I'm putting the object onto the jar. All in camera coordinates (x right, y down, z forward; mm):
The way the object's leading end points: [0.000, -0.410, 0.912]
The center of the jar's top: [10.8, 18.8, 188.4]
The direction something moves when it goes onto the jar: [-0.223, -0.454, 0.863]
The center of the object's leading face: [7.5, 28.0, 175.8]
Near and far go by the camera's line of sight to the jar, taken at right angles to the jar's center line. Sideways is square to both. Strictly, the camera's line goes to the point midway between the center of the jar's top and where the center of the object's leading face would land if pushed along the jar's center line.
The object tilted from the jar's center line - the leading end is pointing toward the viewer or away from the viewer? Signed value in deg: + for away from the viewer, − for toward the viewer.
+8
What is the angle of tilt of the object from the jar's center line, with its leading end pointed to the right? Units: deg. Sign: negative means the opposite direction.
+11
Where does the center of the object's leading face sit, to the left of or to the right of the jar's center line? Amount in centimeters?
Left, 0.71 cm
